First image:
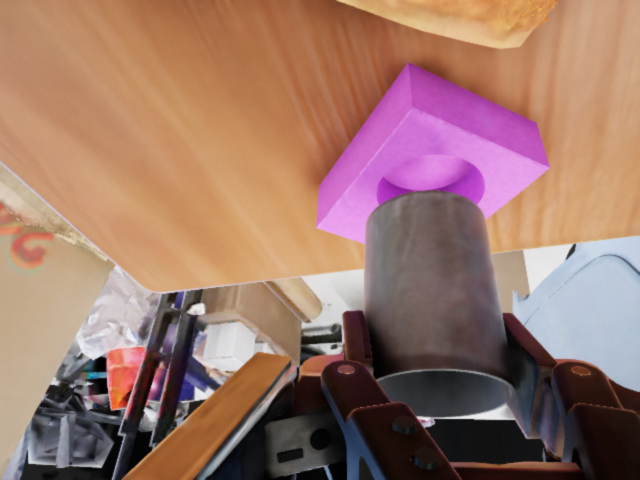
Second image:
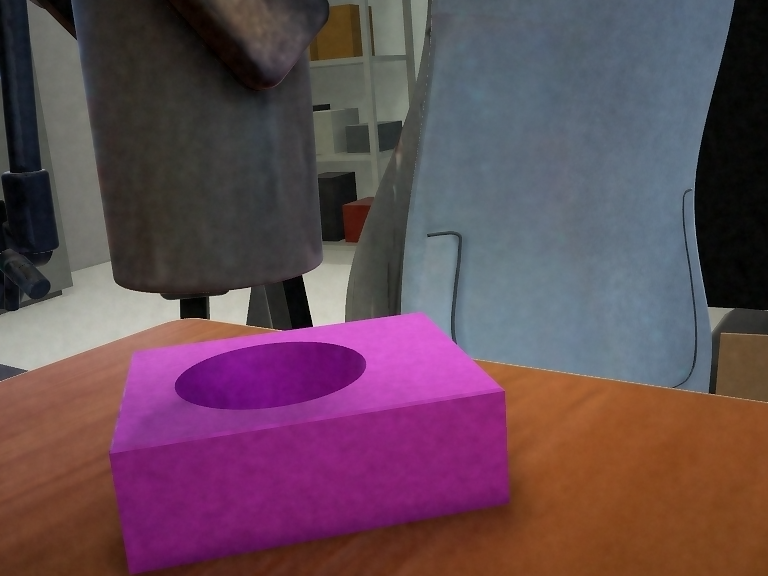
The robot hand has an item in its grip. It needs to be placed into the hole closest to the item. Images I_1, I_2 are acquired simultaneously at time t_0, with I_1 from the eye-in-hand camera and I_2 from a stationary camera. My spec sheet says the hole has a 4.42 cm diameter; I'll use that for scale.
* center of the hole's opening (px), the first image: x=429, y=193
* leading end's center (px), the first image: x=424, y=228
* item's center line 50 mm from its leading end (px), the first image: x=434, y=358
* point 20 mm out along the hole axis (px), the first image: x=433, y=231
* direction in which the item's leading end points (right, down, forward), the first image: [0.06, -0.82, 0.57]
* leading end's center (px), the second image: x=221, y=268
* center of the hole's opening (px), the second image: x=271, y=371
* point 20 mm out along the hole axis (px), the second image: x=262, y=288
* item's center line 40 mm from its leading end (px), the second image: x=199, y=71
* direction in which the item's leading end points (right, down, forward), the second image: [0.06, 0.97, 0.24]
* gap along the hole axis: 28 mm
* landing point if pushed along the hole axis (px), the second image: x=237, y=394
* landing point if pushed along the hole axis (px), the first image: x=419, y=171
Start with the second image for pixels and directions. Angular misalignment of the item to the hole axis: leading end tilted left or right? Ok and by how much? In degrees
left, 1°
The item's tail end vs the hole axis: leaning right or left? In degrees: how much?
right, 1°
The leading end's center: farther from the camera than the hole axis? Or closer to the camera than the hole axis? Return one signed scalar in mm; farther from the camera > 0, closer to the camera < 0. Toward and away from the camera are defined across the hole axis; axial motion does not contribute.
-11
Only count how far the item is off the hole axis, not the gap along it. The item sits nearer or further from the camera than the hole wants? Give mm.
Nearer, 11 mm.
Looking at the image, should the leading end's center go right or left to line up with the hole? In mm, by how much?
right, 8 mm
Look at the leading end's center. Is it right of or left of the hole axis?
left
